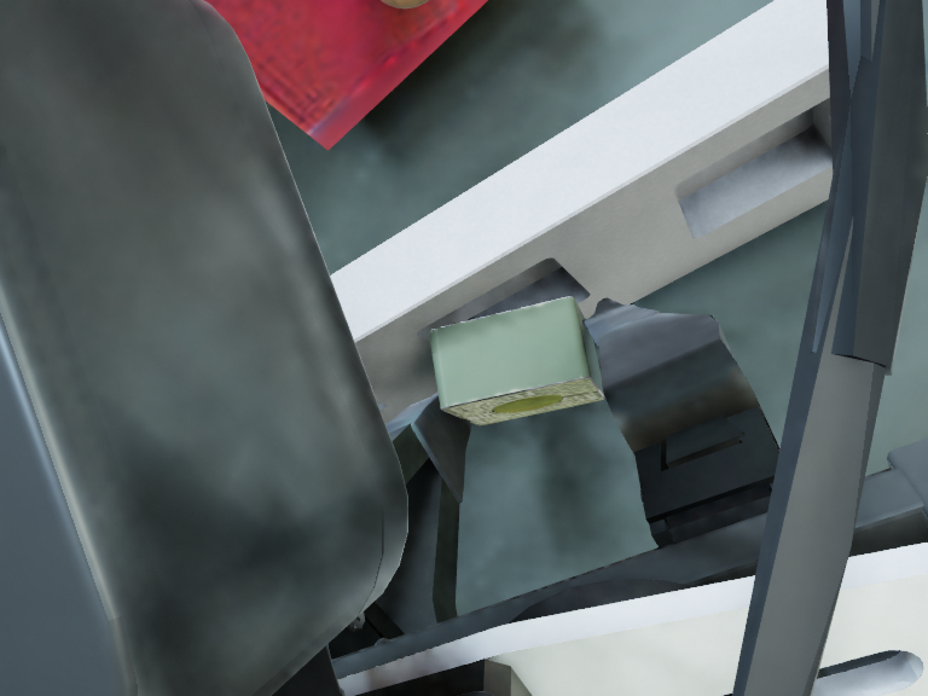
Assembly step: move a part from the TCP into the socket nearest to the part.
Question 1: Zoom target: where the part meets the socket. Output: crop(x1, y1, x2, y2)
crop(400, 160, 690, 450)
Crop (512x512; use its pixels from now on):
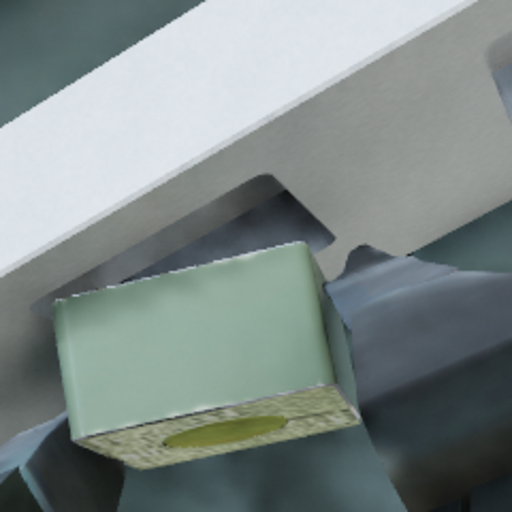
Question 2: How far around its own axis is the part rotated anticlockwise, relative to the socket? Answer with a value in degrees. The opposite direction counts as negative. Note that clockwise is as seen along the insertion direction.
-8
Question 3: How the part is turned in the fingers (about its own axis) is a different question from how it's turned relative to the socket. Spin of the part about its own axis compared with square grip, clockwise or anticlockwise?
clockwise
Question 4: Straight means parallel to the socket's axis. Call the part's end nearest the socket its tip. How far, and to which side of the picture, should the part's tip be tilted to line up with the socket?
13° to the left
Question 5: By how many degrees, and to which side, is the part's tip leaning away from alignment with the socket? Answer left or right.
13 degrees, right
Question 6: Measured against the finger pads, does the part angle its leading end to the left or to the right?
right
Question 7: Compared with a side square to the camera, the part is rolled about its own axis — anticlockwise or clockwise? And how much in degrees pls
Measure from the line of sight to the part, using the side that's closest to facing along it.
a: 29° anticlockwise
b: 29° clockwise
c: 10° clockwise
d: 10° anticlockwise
d
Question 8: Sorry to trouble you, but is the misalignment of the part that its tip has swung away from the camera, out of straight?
No
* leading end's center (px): (201, 300)
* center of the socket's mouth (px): (190, 272)
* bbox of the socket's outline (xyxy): [23, 168, 339, 353]
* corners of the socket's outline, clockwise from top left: (23, 307), (267, 168), (339, 240), (130, 353)
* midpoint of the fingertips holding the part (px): (213, 356)
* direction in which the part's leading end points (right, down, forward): [-0.16, -0.95, 0.26]
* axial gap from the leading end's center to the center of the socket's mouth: 5 mm
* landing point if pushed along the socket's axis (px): (189, 272)
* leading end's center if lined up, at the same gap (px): (203, 300)
